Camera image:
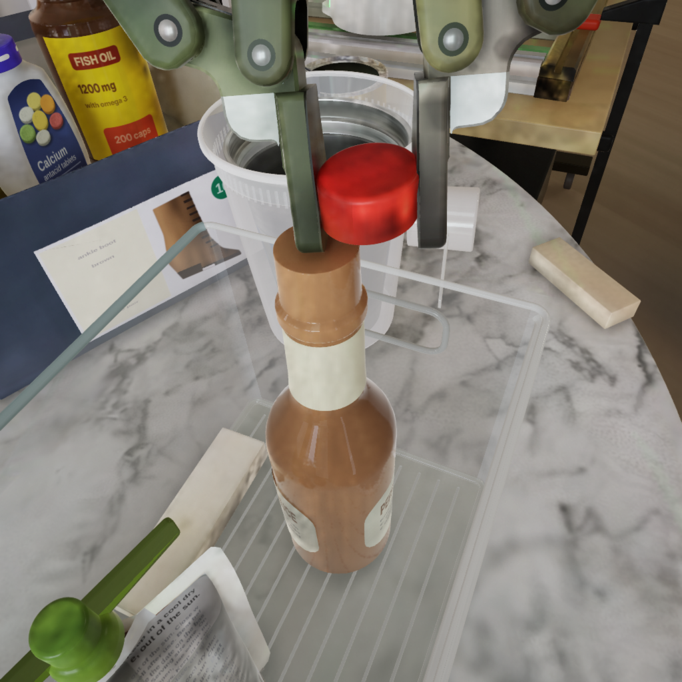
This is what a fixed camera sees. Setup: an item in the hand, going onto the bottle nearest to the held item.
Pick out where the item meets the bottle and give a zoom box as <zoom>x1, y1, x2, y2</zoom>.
<zoom>140, 30, 510, 400</zoom>
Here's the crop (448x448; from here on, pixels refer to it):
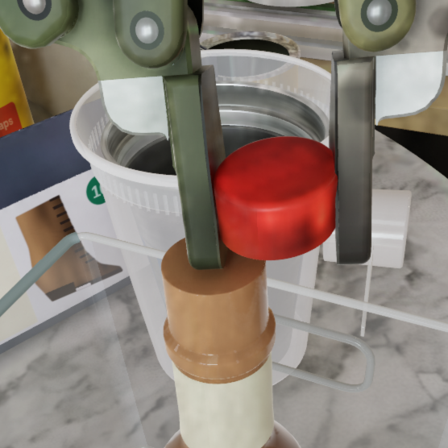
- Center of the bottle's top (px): (212, 260)
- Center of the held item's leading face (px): (278, 221)
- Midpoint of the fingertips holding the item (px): (278, 250)
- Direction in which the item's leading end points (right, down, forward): [0.12, 0.66, 0.74]
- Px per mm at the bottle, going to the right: 4.7
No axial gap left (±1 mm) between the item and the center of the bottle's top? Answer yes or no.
No
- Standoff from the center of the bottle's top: 8.3 mm
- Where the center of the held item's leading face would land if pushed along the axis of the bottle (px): (278, 254)
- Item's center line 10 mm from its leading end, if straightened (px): (277, 177)
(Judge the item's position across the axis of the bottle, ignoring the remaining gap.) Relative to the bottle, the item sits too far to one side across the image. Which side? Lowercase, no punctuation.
right
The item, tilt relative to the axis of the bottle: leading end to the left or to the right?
Right
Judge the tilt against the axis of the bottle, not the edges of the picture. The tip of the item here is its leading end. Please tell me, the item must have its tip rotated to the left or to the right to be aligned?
To the left.
